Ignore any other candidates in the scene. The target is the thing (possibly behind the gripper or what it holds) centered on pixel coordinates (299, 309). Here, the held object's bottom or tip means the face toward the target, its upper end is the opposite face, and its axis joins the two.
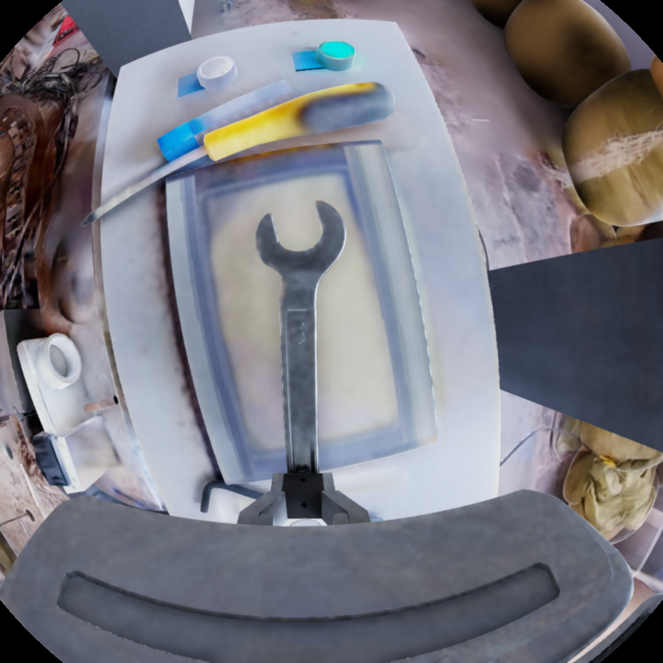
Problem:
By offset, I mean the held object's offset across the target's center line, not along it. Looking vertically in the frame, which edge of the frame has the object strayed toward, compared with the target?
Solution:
The bottom edge

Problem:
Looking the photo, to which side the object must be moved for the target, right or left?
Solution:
Left

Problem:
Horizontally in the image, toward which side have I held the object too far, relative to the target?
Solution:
The right.
